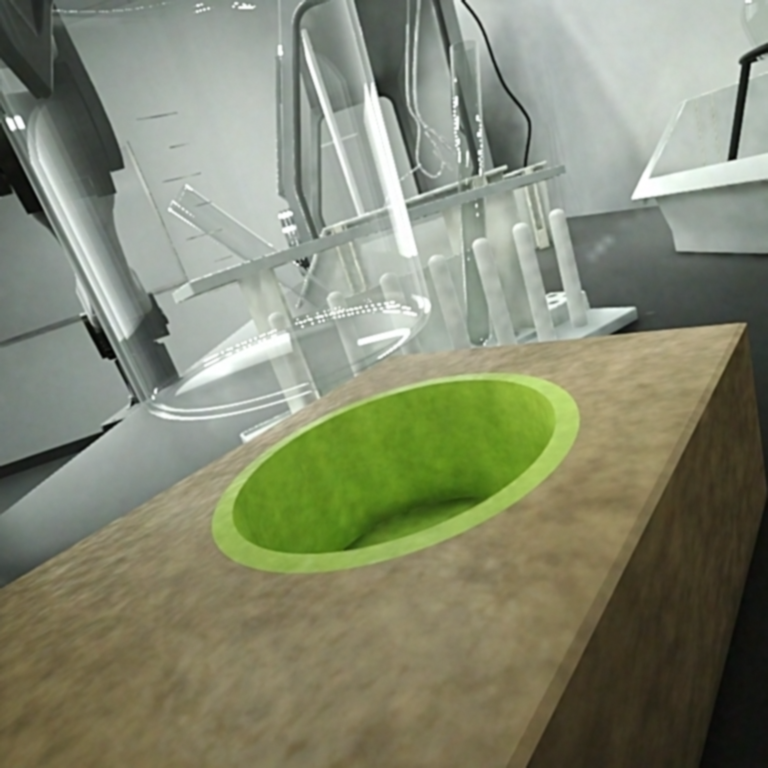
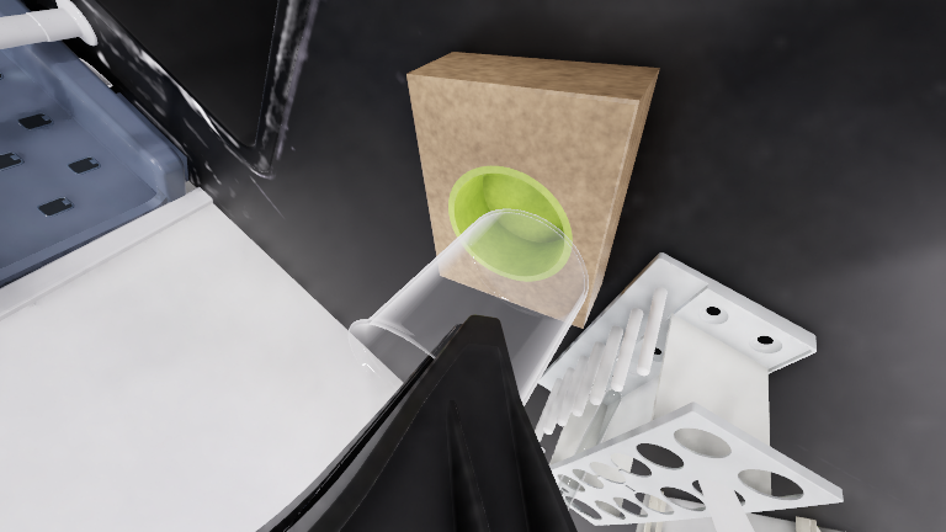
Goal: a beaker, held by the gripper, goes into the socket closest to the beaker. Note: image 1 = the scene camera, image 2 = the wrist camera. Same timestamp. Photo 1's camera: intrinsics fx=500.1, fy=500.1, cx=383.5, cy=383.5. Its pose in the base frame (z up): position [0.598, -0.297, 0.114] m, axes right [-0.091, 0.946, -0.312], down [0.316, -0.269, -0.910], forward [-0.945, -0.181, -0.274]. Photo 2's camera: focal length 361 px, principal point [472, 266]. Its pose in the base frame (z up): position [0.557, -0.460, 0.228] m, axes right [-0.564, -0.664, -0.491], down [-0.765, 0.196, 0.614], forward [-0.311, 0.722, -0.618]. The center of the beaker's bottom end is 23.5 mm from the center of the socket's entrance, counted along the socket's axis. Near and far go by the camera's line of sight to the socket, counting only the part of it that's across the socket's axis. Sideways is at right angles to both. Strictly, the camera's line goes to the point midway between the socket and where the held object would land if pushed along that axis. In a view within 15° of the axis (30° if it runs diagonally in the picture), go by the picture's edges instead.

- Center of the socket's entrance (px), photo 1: [388, 445]
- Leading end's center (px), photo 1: [293, 355]
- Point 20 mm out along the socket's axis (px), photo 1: [360, 364]
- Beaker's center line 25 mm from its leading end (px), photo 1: [257, 255]
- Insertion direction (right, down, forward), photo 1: [0.31, 0.91, 0.27]
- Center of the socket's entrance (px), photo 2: [505, 229]
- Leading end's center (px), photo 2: [525, 265]
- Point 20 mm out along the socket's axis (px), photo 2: [490, 248]
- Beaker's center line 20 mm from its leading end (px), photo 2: [507, 287]
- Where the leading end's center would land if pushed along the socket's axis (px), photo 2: [541, 240]
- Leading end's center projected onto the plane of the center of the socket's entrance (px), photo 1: [326, 439]
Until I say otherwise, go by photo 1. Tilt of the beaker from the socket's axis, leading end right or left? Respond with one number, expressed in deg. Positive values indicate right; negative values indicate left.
-1.3
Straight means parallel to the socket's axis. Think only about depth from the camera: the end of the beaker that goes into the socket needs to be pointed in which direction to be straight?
Toward the camera
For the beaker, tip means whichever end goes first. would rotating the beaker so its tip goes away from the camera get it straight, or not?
no
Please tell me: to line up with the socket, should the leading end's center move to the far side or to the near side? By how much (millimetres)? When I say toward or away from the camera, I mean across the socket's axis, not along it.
18.7 mm to the near side
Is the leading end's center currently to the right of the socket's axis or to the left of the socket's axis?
Left
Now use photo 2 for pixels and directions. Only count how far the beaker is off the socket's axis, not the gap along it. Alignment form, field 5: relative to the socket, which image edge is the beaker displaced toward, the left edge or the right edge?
Right edge
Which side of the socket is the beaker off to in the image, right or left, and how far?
Right, 21.0 mm
